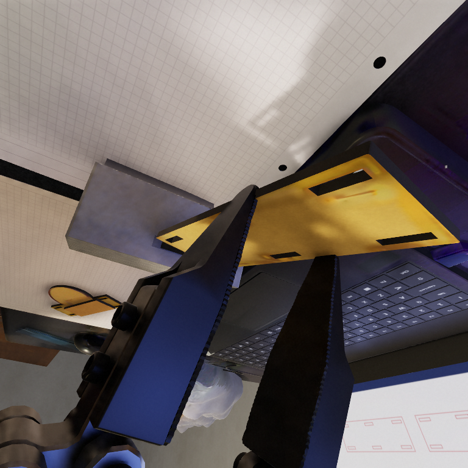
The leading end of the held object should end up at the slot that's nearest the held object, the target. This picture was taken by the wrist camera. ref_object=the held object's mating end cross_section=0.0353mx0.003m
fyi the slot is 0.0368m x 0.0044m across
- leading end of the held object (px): (190,251)
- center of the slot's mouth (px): (197,255)
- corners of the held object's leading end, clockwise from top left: (158,231), (220,263), (218,269), (155,237)
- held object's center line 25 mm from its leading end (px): (217,245)
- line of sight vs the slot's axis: 20.4 degrees
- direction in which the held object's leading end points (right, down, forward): [-0.56, 0.15, 0.81]
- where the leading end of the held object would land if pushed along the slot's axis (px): (186,252)
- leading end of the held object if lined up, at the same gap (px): (201,254)

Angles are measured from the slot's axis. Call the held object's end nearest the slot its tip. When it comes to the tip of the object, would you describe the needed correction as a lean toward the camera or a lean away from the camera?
Away

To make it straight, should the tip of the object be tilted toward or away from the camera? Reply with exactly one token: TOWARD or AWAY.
AWAY

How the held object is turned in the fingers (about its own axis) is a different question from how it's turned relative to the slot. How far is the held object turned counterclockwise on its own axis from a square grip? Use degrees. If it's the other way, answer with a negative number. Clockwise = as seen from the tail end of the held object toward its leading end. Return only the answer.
5.4

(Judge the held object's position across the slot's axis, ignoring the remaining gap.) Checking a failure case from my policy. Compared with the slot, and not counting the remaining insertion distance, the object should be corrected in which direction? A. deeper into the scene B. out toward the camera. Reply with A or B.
A

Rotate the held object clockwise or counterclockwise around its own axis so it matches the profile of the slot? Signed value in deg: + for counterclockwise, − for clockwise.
6.4

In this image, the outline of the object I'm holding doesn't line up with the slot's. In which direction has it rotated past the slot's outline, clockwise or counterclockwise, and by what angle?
Clockwise, 6.4°.
